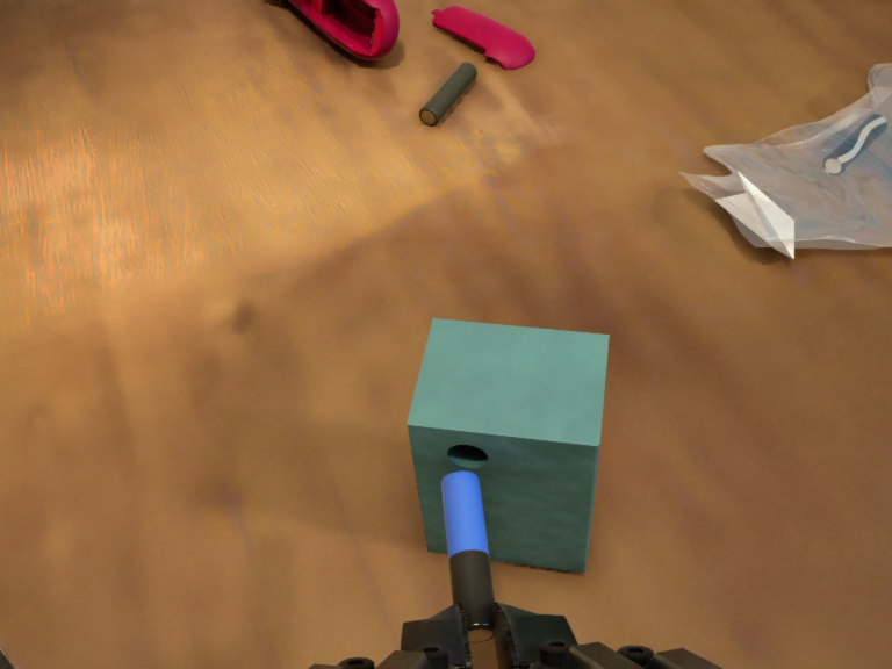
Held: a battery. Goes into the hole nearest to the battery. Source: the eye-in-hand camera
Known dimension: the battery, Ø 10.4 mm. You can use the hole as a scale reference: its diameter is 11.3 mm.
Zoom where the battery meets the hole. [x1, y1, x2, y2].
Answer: [370, 400, 570, 600]
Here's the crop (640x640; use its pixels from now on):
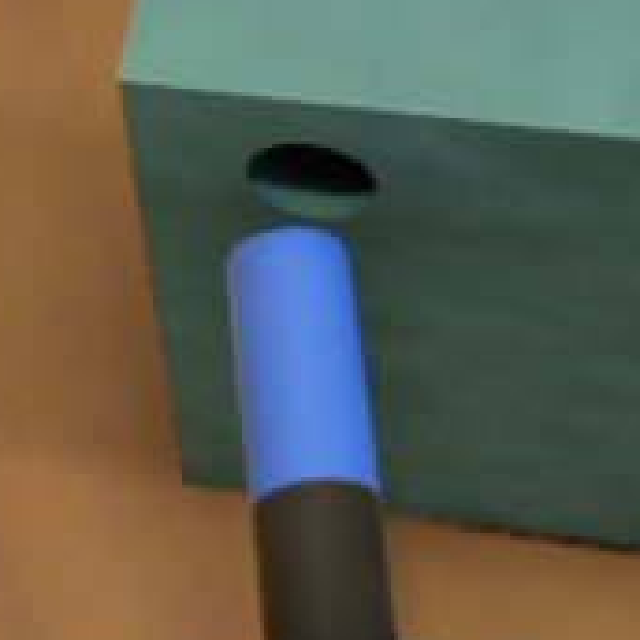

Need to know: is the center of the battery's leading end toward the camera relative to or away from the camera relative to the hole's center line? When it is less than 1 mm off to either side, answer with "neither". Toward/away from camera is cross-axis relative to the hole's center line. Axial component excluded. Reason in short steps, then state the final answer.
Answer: Leading end at (285, 246), hole at (311, 181)
Gap along the axis ≈ 5.0 mm
Pushed straight in, it lands at (295, 197)
Its miss has a component of 18.9 px away from the camera
Scale that way ≈ 6.29 px/mm
Offset = 18.9 / 6.29 = 3.0 mm
Answer: Away

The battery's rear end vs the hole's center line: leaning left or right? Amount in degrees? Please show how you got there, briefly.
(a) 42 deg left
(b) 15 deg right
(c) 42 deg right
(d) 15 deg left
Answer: Leading end at (285, 246)
30 mm back along its center line: (323, 575)
If it were straight, that would be at (221, 571)
The difference has a component of 100.8 px right
At about 12.85 px/mm, that's 100.8 / 12.85 = 7.8 mm
Its rear end leans asin(7.8 / 30) = 15° that way, so its leading end points left
Answer: b

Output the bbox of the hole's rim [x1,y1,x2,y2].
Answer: [246, 143, 377, 218]

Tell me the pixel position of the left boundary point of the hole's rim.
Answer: (245, 168)

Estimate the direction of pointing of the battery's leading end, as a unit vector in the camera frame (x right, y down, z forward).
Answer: [-0.09, -0.76, 0.65]
